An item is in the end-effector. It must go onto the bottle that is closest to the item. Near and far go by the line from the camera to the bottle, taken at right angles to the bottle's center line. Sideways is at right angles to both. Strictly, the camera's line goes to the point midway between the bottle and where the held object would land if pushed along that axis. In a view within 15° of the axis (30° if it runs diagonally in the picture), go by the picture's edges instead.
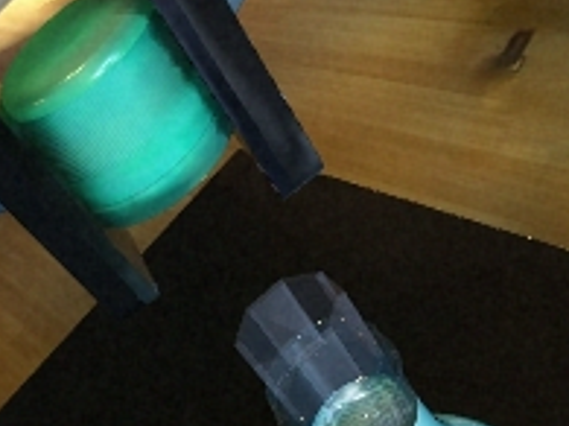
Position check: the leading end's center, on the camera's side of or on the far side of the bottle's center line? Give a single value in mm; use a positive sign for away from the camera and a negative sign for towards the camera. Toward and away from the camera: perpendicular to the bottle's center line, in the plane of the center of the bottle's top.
6.0
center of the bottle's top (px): [288, 319]
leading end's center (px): [159, 162]
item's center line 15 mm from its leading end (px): [94, 75]
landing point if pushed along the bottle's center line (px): [266, 307]

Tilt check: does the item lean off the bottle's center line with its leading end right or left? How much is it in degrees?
0 degrees

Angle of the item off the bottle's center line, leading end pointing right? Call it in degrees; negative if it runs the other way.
0
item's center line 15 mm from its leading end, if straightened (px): [95, 75]
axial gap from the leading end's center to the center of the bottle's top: 32.5 mm
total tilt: 1 degree
